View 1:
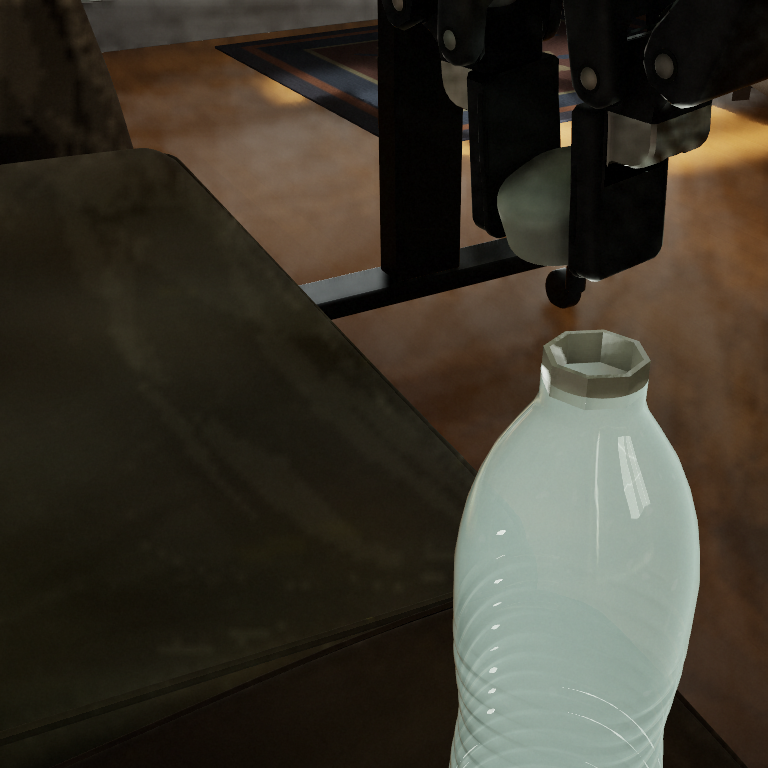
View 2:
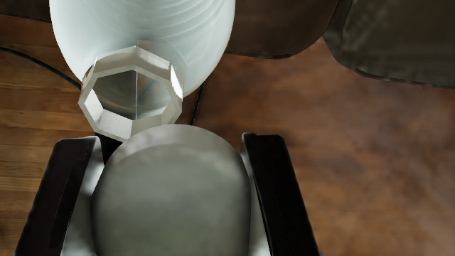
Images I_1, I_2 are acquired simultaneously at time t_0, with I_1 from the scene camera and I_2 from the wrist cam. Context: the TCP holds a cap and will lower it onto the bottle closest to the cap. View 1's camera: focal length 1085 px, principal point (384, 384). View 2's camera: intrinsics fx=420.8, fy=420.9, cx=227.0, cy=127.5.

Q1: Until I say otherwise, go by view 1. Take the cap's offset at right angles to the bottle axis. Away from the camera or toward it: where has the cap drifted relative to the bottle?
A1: Away from it
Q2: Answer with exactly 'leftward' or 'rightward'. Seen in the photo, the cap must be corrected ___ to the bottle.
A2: rightward
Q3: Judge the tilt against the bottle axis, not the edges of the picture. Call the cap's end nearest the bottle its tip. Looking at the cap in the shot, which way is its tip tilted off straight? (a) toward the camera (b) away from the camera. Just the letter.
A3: b
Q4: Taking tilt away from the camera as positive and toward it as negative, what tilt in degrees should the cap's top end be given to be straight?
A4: +16°
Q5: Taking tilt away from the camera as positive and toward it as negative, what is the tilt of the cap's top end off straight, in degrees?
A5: -16°
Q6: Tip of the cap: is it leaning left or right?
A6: Right.
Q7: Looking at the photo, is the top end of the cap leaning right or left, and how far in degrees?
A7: Left, 15°
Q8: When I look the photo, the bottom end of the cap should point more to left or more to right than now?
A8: left
